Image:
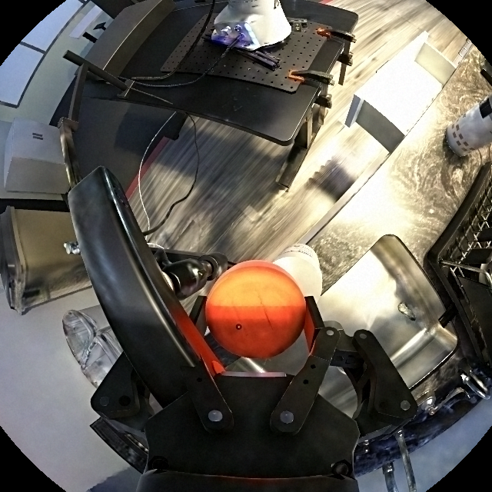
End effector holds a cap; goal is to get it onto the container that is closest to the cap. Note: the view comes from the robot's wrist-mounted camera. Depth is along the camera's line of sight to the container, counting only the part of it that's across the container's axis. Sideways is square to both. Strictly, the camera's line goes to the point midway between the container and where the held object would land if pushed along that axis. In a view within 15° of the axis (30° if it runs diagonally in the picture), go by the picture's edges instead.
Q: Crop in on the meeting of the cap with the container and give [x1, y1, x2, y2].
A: [220, 190, 380, 350]
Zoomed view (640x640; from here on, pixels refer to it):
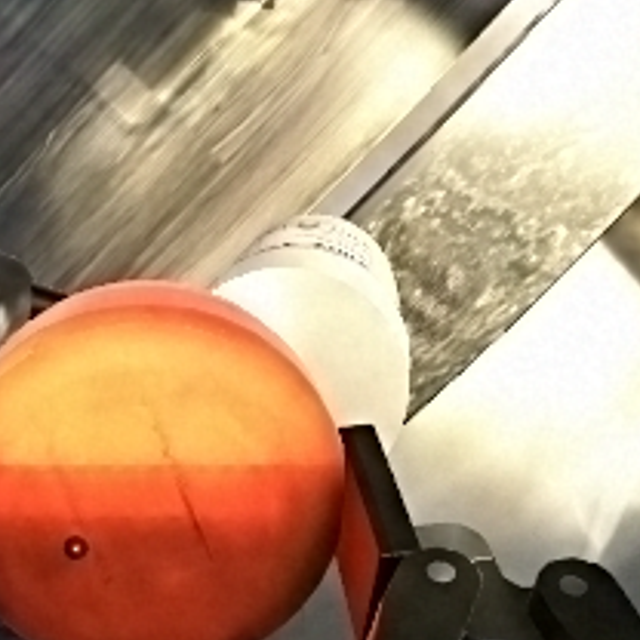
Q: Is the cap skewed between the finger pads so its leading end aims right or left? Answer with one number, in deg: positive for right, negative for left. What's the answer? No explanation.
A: 1
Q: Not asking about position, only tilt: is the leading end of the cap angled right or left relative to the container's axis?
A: left
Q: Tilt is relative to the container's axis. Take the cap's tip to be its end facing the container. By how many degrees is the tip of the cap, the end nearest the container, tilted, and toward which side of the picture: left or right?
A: 12° to the left
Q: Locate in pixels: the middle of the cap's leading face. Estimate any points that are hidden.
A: [146, 451]
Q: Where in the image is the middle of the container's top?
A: [286, 390]
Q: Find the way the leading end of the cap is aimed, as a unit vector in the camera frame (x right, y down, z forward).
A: [0.07, -0.10, 0.99]
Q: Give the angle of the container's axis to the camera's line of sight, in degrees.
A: 17
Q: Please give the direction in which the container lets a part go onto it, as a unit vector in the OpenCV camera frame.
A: [0.28, -0.09, 0.96]
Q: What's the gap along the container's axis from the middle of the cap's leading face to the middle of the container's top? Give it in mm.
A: Can't tell exactly at this size: probably 39 to 63 mm. A closer look would help.
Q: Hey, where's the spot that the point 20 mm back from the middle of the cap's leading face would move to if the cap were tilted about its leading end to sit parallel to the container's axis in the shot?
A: [121, 488]
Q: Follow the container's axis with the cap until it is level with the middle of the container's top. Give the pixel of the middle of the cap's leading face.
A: [195, 380]
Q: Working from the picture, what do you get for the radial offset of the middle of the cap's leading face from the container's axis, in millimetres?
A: 25
